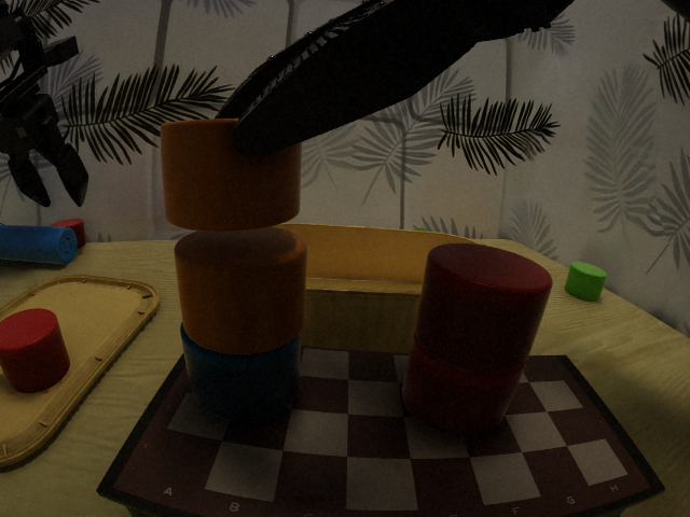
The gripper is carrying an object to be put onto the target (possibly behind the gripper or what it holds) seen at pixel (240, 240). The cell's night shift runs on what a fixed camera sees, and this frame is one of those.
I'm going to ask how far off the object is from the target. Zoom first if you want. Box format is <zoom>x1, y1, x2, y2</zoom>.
<zoom>80, 40, 380, 340</zoom>
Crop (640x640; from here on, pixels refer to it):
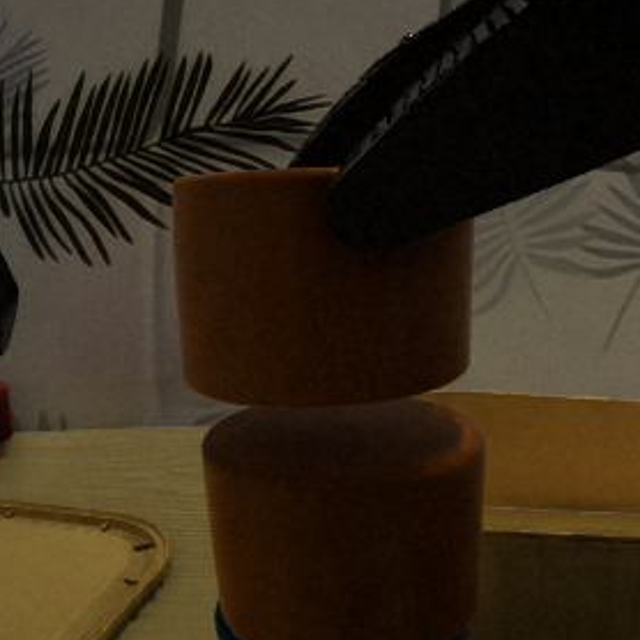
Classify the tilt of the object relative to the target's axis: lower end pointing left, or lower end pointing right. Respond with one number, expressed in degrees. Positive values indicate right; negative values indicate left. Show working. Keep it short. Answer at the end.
Lower end at (326, 369)
30 mm back along its center line: (324, 207)
If it were straight, that would be at (328, 207)
The difference has a component of 4.2 px left
At about 5.55 px/mm, that's 4.2 / 5.55 = 0.8 mm
Its rear end leans asin(0.8 / 30) = 2° that way, so its lower end points right
So: 2
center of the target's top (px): (343, 428)
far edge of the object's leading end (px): (327, 340)
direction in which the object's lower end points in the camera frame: [-0.06, 0.93, 0.36]
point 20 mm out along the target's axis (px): (343, 323)
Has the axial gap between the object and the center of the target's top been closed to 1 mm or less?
no
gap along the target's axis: 11.0 mm
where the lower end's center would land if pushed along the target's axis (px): (326, 425)
